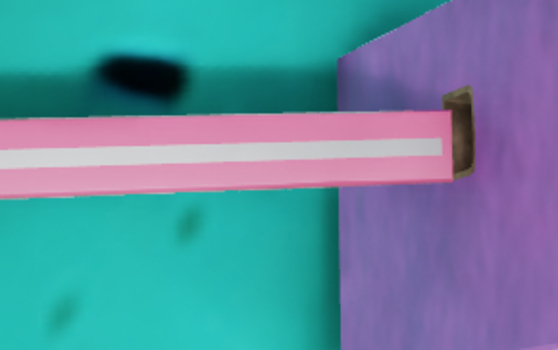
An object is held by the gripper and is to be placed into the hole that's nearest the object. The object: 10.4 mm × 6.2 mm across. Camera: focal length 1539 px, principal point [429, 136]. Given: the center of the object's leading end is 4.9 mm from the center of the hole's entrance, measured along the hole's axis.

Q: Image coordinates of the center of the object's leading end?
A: [446, 146]
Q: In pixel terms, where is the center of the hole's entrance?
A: [458, 133]
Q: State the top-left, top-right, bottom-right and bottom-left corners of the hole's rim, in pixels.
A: [444, 101], [471, 90], [473, 167], [446, 176]
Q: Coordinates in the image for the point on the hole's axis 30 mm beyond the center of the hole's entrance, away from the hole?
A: [277, 112]
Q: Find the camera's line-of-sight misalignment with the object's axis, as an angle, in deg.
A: 68°
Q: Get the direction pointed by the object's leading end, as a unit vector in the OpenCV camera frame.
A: [0.93, -0.03, 0.36]
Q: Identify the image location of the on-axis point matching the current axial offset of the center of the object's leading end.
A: [430, 130]
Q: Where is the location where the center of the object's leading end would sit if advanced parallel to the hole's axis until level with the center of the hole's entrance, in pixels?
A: [474, 149]
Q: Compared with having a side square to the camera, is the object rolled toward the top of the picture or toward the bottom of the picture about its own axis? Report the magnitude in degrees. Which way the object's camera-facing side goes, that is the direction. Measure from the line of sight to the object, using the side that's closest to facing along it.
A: 0°
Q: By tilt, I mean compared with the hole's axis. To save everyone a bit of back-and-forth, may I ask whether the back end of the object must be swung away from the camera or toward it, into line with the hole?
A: Toward
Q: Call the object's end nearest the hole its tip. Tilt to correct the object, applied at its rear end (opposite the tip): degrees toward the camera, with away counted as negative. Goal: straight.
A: 10°
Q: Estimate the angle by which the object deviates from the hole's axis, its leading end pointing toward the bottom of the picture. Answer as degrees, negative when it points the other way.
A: -8
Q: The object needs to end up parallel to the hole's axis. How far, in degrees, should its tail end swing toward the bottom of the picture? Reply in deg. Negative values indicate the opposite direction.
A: -8
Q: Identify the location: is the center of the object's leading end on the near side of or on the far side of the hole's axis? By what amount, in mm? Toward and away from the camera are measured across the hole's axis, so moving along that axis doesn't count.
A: near side, 4.8 mm
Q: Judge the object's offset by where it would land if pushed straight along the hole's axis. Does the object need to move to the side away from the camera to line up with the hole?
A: Yes
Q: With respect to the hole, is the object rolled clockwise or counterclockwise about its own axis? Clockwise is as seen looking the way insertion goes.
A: clockwise
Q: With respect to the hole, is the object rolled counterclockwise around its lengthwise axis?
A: no
